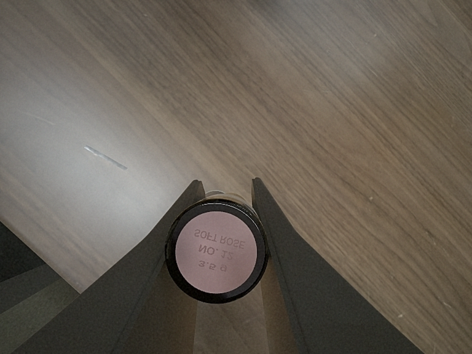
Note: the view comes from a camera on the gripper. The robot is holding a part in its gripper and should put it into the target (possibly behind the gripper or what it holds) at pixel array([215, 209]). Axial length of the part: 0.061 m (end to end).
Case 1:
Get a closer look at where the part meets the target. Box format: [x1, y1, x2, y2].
[160, 150, 360, 350]
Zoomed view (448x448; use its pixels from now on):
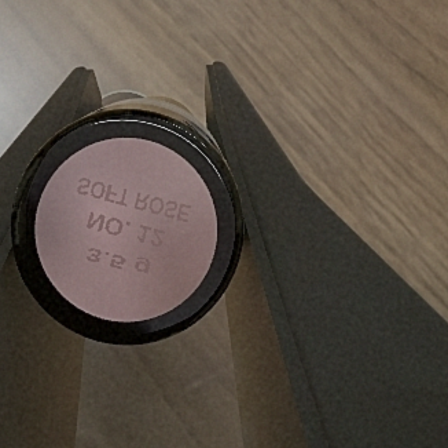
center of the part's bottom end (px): (156,139)
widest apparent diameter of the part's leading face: 88 px
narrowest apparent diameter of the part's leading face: 87 px
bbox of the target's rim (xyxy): [83, 92, 165, 176]
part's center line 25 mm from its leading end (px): (149,160)
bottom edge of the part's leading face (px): (156,184)
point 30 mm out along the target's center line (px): (152,133)
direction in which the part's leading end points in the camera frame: [0.02, 0.02, 1.00]
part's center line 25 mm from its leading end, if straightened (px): (192,141)
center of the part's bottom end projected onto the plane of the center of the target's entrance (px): (137,139)
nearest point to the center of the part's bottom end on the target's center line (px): (142,133)
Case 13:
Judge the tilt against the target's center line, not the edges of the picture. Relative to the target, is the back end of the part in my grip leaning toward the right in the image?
No
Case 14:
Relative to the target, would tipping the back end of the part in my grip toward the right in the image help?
Yes
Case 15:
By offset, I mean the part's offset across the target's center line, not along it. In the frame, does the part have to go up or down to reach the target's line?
It has to go up in the frame.
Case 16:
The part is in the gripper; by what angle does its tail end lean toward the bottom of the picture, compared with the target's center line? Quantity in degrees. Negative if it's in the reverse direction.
6.1
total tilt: 15.2 degrees
